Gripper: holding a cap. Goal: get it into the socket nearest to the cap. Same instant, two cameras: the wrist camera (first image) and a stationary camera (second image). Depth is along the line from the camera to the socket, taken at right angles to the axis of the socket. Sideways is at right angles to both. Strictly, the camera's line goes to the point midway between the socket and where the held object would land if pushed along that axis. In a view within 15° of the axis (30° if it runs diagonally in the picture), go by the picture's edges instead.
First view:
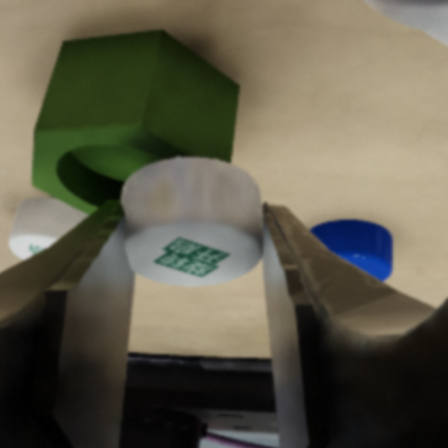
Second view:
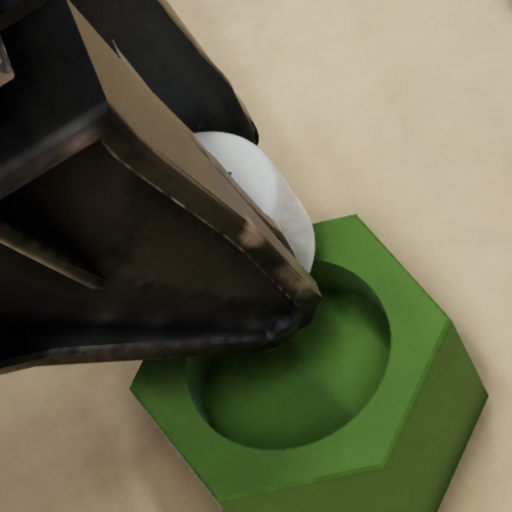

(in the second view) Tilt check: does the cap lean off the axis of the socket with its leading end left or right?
Right
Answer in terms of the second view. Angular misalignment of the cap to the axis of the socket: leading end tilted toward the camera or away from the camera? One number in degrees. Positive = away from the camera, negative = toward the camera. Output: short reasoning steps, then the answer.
Leading end at (222, 267)
10 mm back along its center line: (195, 230)
If it were straight, that would be at (201, 235)
The difference has a component of 7.5 px away from the camera
At about 5.56 px/mm, that's 7.5 / 5.56 = 1.3 mm
Its back end leans asin(1.3 / 10) = 7° that way, so its leading end points toward the camera
Answer: -7
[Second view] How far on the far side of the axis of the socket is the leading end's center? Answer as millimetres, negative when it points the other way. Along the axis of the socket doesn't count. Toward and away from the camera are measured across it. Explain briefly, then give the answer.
The second view: leading end at (222, 267), socket at (287, 352)
The first view: leading end at (191, 196), socket at (123, 183)
Let g be the gap along the axis, d the offset away from the second view's camera, and s the offset to the right in the second view
s ≈ -1.4 mm
In the second view it looks 15.9 mm out along the axis: 0.53 g + 0.85 d = 15.9
In the first view it looks -0.3 mm out along the axis: 0.88 g - 0.17 d + 0.45 s = -0.3
Solving: g = 3.6 mm, d = 16.5 mm
Answer: 16.5
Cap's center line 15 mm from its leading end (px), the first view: (191, 257)
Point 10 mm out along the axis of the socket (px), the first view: (115, 221)
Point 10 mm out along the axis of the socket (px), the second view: (267, 321)
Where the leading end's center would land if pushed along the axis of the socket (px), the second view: (229, 279)
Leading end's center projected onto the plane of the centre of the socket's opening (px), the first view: (193, 181)
